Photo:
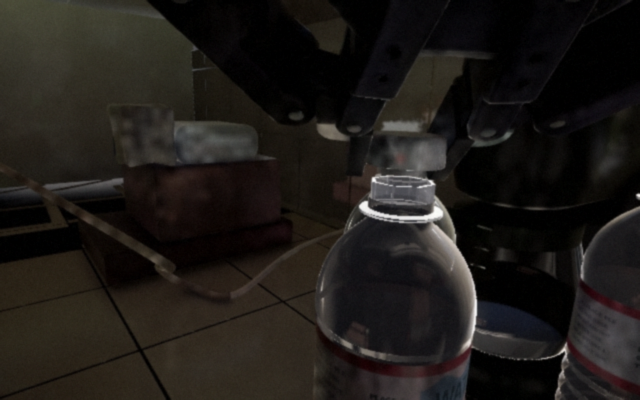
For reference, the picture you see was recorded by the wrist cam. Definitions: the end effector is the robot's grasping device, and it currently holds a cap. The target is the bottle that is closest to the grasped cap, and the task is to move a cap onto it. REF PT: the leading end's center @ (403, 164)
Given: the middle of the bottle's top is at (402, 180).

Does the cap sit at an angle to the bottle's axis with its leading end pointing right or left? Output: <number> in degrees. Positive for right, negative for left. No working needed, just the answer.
-1
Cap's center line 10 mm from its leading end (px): (406, 137)
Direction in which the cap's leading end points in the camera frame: [-0.04, 0.97, 0.25]
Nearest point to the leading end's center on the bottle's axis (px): (403, 164)
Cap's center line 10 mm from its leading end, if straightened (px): (405, 137)
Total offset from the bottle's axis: 0.2 mm
